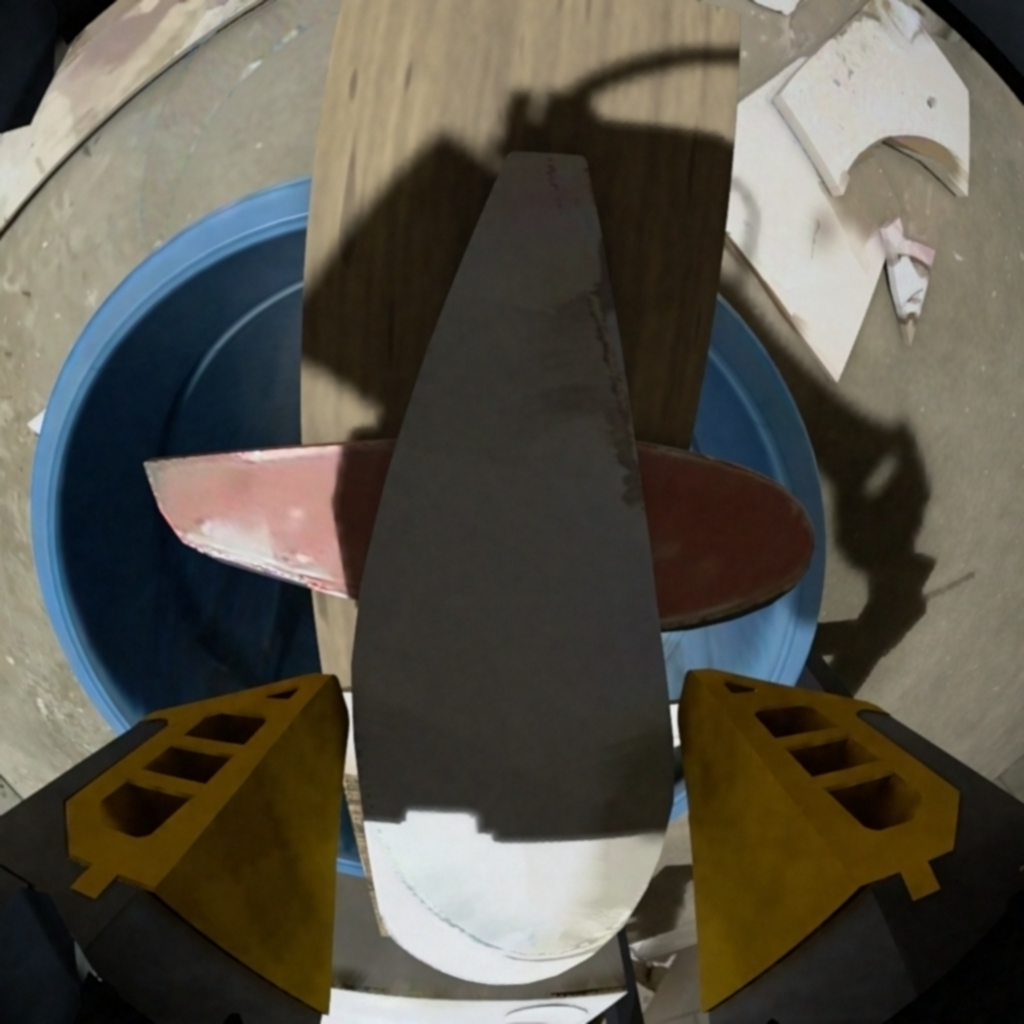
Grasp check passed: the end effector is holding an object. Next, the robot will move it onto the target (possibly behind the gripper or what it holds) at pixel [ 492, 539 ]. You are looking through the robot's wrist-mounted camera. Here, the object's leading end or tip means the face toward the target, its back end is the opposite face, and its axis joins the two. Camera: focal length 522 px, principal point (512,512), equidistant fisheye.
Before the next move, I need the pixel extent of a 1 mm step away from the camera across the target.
3.5
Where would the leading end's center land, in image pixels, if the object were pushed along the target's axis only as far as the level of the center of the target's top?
(509,558)
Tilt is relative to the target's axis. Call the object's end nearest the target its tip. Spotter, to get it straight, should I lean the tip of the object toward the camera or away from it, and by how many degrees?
Toward the camera, 18°
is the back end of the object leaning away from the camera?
no
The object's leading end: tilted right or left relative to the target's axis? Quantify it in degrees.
3° right
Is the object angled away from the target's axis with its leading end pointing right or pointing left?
Right
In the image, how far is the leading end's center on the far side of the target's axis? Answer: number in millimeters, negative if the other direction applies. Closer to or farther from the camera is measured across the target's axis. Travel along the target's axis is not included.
+5.9
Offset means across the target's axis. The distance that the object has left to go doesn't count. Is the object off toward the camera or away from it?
away
